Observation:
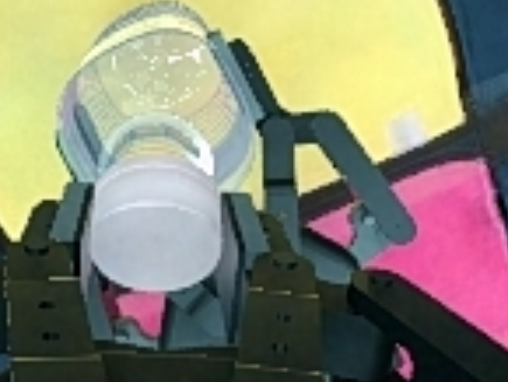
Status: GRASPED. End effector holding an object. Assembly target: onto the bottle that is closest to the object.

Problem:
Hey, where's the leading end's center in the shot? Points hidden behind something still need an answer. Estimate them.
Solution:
[156, 201]
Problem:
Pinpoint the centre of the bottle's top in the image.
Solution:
[155, 184]
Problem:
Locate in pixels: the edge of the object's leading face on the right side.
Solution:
[220, 202]
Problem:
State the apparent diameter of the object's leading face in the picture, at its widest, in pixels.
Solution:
128
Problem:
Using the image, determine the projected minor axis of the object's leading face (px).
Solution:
91
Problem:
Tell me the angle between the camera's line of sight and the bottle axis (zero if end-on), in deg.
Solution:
18
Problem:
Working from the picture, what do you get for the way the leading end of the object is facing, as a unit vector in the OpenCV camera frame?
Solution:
[-0.01, -0.66, 0.75]
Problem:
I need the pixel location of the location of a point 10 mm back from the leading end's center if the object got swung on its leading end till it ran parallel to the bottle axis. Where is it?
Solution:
[156, 215]
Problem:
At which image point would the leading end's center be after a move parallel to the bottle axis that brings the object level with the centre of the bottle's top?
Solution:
[156, 191]
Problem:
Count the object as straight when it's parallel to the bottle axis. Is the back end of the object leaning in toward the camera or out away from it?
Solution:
away
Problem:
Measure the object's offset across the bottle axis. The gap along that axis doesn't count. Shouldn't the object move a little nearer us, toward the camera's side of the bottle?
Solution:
Yes
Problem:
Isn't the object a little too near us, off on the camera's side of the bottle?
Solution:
No
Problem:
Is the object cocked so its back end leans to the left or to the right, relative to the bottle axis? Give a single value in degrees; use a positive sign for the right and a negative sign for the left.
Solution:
-1
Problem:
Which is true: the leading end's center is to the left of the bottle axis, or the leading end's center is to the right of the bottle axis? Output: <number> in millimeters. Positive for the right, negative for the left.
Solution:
0.4
